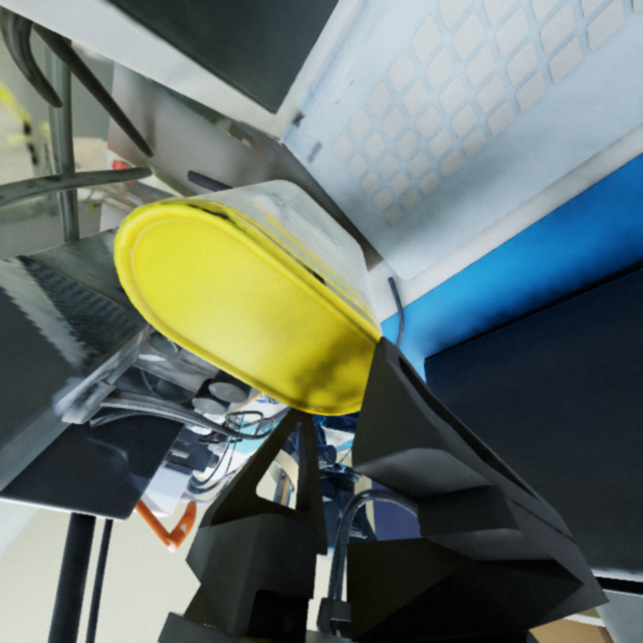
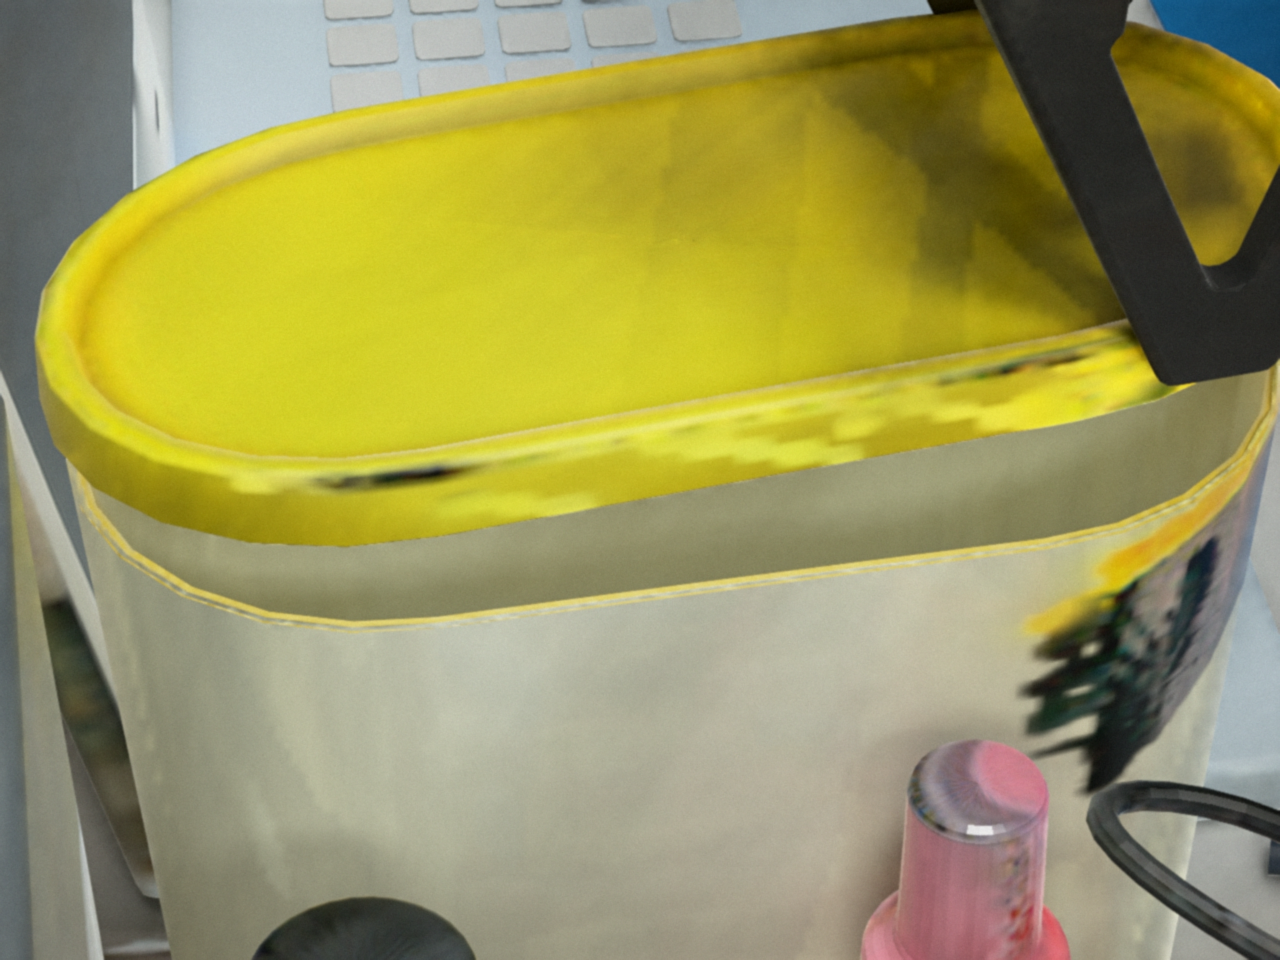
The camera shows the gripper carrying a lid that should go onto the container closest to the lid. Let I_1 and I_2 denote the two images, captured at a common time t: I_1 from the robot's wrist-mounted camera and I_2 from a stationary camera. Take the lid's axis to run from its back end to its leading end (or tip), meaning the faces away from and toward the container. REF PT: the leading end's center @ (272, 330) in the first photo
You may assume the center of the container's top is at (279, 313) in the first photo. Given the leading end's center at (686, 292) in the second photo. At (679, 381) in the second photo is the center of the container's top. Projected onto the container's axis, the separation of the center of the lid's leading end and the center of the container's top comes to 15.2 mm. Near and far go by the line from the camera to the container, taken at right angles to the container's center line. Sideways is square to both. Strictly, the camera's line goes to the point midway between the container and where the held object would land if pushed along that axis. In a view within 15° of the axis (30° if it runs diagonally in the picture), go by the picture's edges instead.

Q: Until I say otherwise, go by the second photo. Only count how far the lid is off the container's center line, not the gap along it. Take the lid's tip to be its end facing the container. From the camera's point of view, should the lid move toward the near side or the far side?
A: Toward the far side.

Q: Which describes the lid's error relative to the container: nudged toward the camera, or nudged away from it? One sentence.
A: It's nudged toward the camera.

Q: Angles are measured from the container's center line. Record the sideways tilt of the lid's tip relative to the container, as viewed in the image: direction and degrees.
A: Right, 4°

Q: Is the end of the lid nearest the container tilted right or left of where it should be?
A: right

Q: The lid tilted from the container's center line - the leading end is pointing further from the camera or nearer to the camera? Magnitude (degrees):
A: Nearer, 4°
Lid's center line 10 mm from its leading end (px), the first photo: (267, 341)
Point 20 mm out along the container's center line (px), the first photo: (270, 334)
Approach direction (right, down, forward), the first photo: [0.11, -0.64, 0.76]
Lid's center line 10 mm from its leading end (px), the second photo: (680, 226)
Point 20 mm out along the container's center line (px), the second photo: (679, 258)
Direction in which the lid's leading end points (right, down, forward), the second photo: [0.08, 0.81, 0.59]
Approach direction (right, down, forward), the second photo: [0.01, 0.77, 0.64]
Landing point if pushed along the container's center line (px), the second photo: (686, 385)
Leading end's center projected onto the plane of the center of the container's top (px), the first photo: (279, 315)

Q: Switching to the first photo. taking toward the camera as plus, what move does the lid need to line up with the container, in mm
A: +1.2 mm
